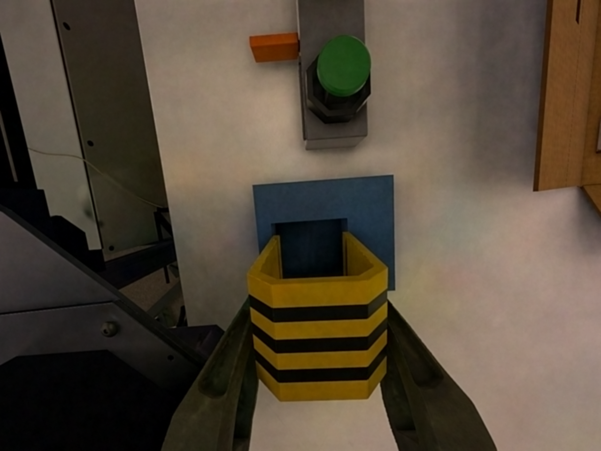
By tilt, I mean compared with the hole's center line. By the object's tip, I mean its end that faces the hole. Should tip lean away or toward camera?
away

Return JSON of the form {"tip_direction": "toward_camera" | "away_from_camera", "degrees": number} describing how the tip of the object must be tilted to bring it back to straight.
{"tip_direction": "away_from_camera", "degrees": 1.8}

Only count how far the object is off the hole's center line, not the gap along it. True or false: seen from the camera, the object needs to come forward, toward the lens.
True
